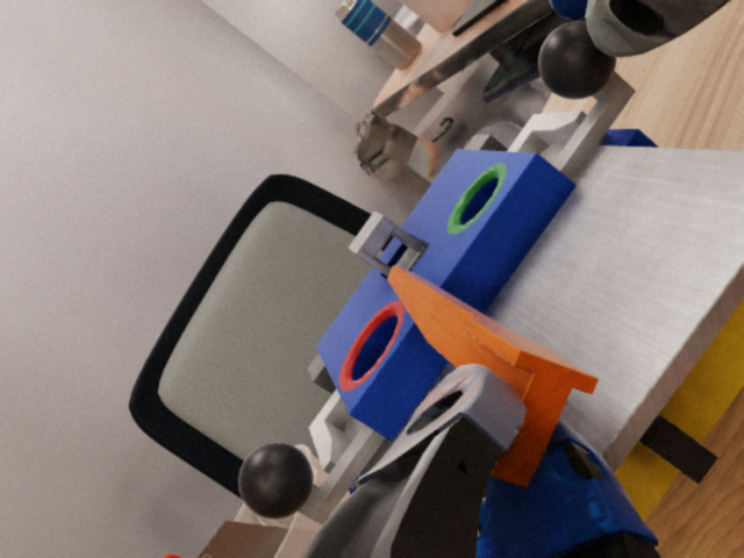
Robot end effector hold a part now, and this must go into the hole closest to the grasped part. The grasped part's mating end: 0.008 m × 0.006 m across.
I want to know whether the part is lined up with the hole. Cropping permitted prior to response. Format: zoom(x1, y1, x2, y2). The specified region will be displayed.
zoom(310, 210, 430, 330)
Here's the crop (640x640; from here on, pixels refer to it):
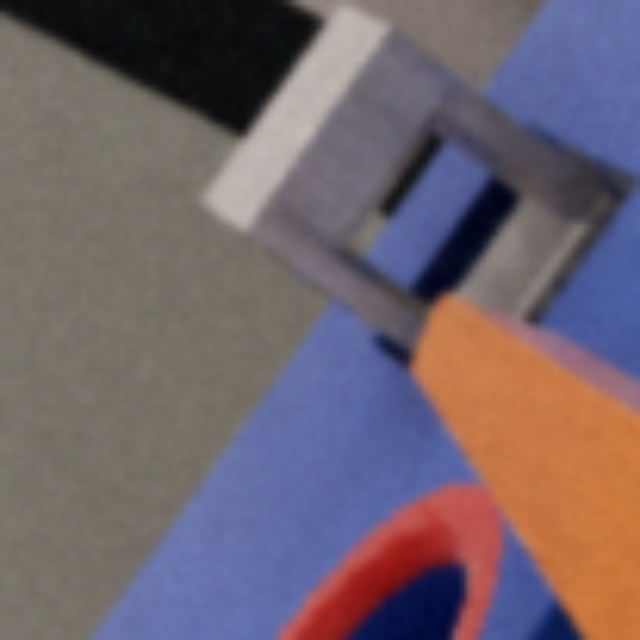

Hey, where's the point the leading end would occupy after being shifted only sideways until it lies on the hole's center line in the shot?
(574, 309)

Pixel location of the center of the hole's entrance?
(463, 237)

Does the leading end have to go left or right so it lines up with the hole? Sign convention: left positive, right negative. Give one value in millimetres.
-5

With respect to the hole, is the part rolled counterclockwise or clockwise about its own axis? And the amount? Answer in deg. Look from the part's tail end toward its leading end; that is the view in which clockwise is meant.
Counterclockwise, 14°

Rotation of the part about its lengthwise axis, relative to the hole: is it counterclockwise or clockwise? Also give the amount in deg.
Counterclockwise, 14°

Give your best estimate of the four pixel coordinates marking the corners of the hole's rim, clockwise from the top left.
(439, 122), (578, 224), (487, 351), (347, 250)

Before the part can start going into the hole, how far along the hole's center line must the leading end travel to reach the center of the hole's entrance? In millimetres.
26 mm

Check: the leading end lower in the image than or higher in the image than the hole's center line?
Lower

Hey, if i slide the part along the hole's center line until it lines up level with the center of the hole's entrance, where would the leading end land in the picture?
(384, 278)

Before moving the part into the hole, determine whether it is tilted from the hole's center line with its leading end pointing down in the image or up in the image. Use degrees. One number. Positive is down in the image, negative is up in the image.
1

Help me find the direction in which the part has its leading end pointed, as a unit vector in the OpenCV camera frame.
[-0.21, -0.17, 0.96]
